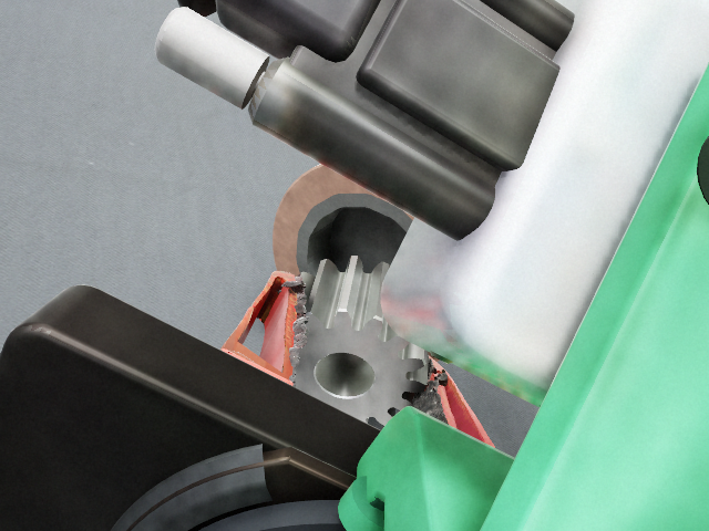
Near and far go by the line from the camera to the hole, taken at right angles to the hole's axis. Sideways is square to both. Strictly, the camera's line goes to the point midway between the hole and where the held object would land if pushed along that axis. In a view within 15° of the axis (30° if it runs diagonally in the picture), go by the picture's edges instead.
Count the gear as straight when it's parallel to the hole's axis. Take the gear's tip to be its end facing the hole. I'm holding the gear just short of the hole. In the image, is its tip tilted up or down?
Up
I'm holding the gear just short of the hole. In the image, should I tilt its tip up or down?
Down
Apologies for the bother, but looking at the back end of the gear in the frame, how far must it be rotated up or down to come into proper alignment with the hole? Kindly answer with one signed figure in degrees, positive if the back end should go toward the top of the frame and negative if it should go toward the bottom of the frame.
+20.8°
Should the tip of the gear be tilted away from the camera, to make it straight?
No
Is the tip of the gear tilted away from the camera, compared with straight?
Yes
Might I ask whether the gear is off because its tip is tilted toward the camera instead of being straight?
No
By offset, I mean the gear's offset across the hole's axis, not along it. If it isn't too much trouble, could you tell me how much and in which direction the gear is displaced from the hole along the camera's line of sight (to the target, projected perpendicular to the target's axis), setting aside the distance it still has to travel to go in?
2.5 mm toward the camera
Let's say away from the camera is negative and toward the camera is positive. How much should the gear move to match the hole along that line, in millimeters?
-2.5 mm
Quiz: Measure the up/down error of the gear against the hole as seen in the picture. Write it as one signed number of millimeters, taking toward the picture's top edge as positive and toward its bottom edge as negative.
-8.2 mm
